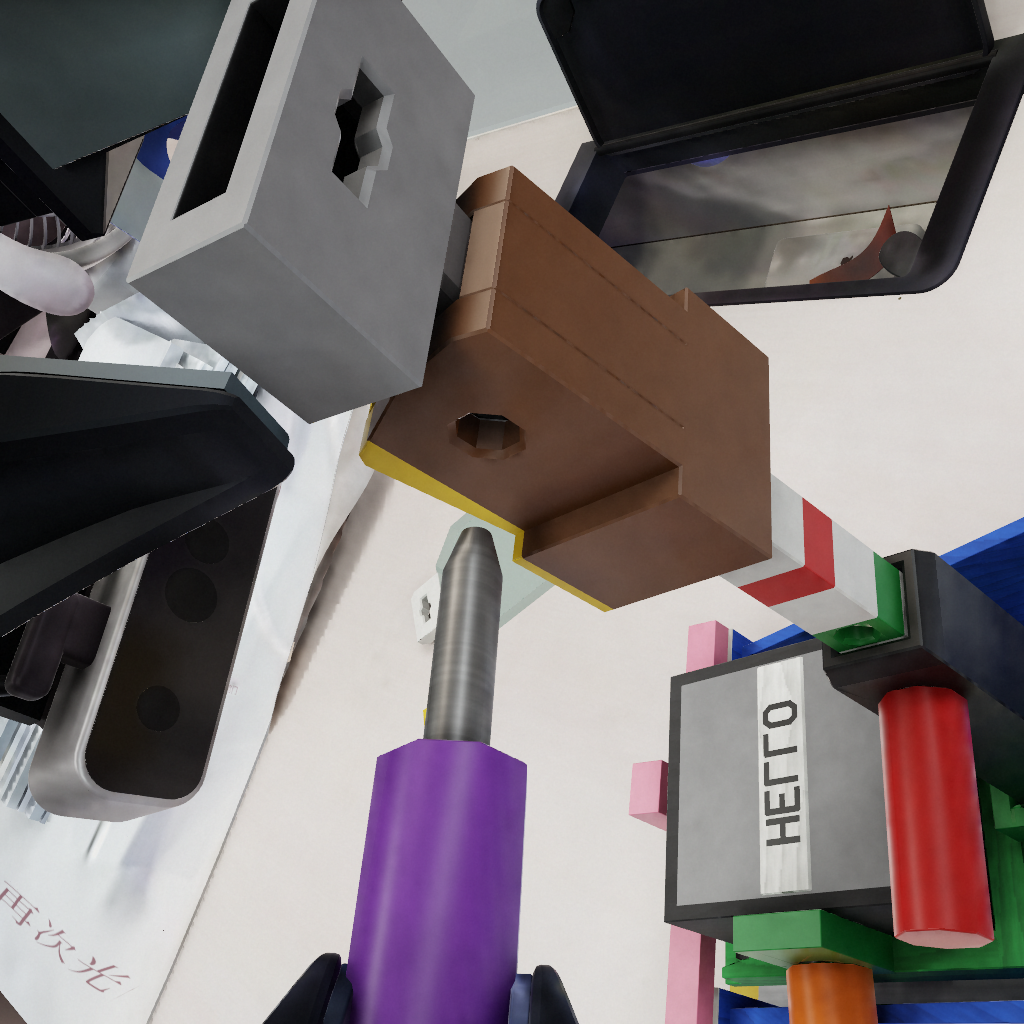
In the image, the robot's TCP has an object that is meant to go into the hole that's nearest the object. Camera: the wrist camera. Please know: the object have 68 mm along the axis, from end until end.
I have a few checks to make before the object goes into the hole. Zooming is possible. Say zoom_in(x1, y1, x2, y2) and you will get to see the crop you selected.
zoom_in(240, 370, 700, 830)
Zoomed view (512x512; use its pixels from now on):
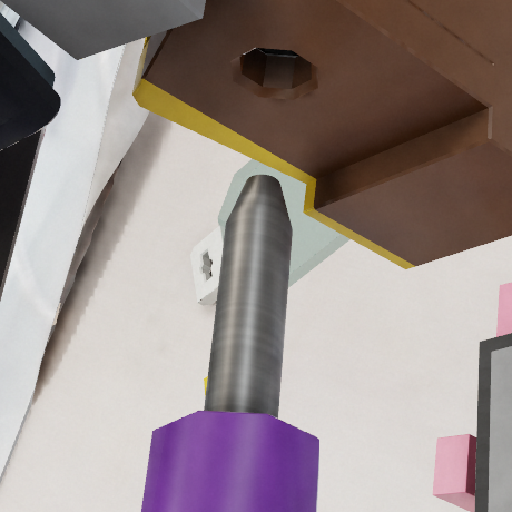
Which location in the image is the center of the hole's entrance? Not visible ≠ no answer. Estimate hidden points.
(274, 73)
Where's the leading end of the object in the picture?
(263, 182)
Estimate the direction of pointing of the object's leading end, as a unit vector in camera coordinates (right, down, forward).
[0.06, -0.79, 0.60]
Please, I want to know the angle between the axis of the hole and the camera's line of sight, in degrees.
56 deg
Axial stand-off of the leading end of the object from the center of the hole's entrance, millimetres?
8.1 mm
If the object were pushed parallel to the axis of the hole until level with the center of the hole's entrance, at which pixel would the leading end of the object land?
(272, 118)
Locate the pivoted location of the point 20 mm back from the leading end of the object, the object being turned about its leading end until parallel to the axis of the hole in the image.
(239, 358)
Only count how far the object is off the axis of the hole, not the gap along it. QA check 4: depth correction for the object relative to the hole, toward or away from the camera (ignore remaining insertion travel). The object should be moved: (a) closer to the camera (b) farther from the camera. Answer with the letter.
a
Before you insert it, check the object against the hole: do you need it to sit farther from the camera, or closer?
Closer
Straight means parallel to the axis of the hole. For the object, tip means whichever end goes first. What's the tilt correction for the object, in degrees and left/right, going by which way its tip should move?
2° right
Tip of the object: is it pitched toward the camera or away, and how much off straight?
Away, 7°
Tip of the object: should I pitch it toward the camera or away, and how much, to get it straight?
Toward, 7°
